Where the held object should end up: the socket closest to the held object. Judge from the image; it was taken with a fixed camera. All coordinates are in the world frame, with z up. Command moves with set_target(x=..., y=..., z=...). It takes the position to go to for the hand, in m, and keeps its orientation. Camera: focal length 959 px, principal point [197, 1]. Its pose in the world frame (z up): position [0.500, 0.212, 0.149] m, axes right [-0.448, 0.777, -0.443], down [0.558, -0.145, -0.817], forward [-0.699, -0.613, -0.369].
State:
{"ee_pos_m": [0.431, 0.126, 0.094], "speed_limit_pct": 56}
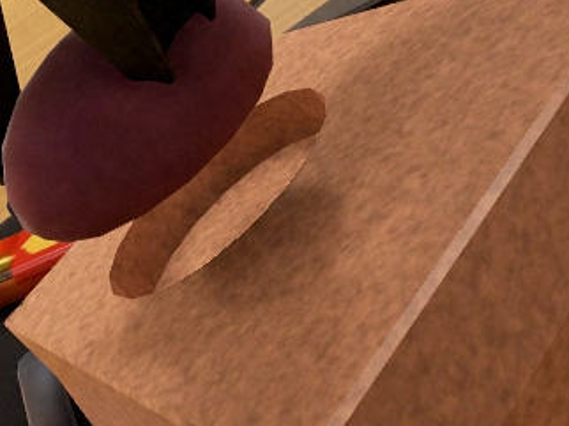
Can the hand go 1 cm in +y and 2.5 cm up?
set_target(x=0.431, y=0.136, z=0.119)

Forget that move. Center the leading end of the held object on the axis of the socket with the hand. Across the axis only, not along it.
set_target(x=0.414, y=0.106, z=0.088)

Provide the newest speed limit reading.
56%
